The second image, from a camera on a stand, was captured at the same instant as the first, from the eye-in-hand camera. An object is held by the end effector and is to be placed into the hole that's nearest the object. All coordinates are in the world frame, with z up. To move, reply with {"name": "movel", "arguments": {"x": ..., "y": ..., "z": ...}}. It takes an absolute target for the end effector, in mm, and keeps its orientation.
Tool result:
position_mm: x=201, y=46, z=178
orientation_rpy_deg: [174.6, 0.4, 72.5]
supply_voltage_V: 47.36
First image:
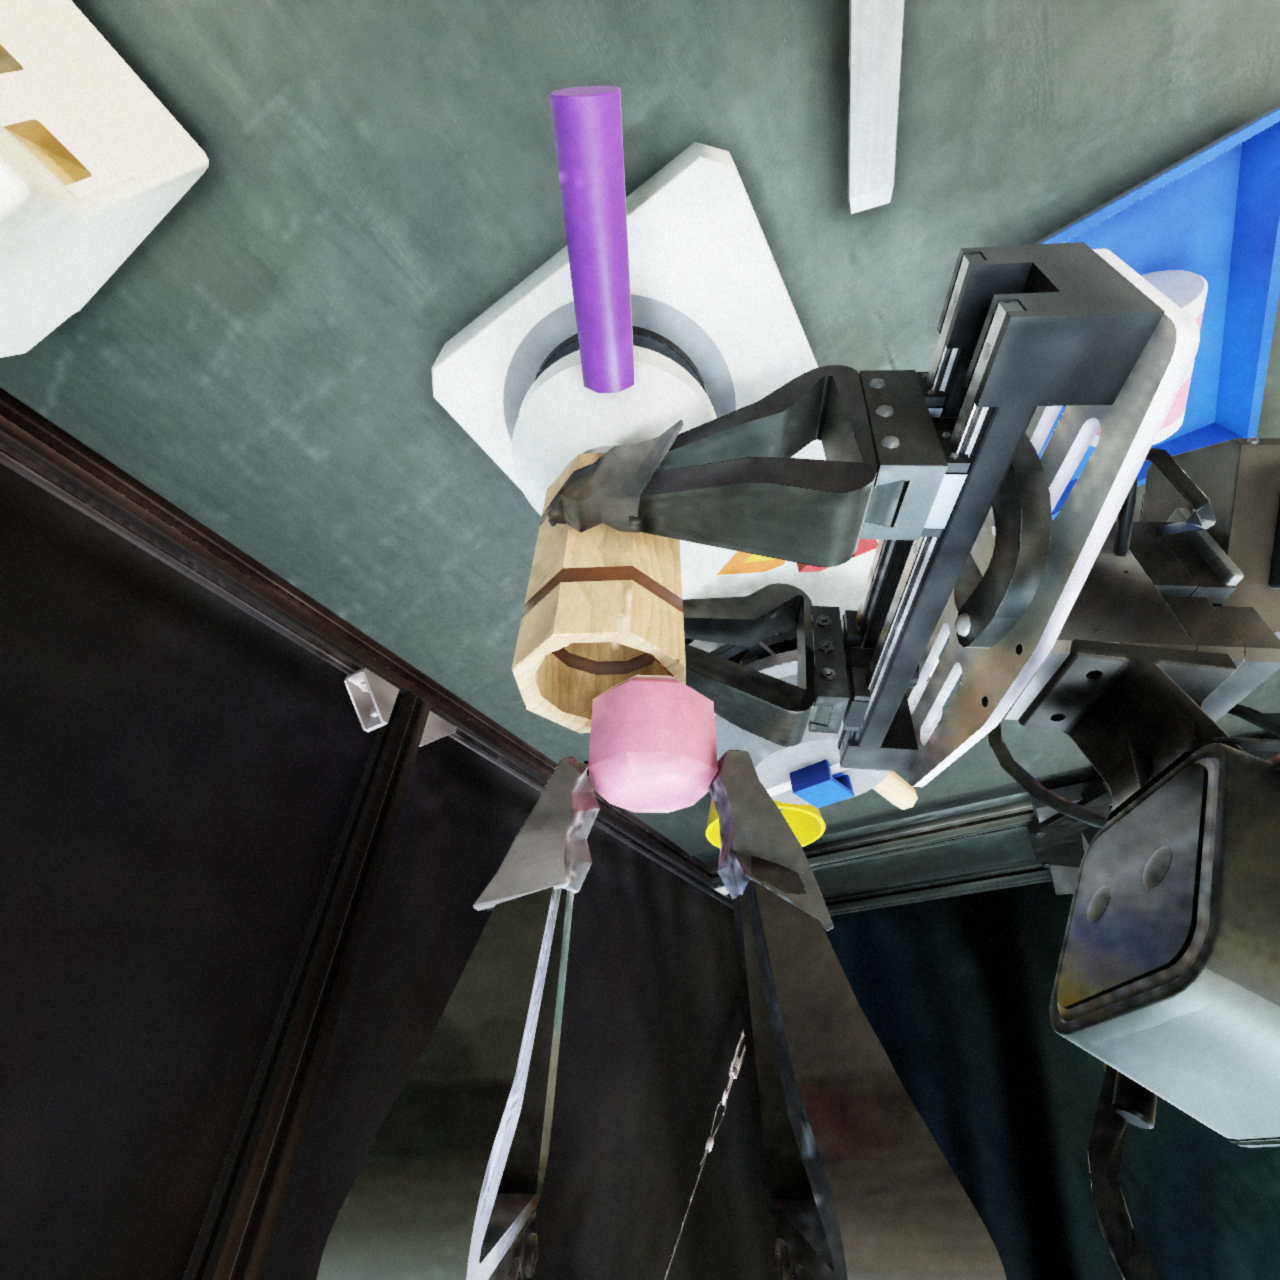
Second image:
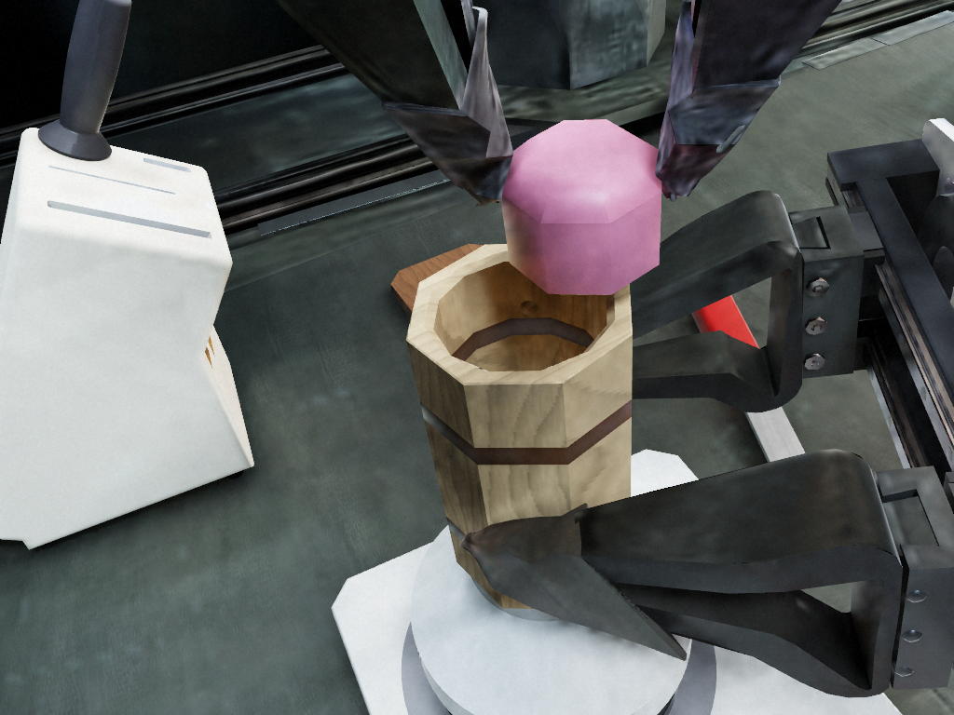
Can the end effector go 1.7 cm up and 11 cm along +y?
{"name": "movel", "arguments": {"x": 201, "y": 156, "z": 195}}
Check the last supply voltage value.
47.36 V
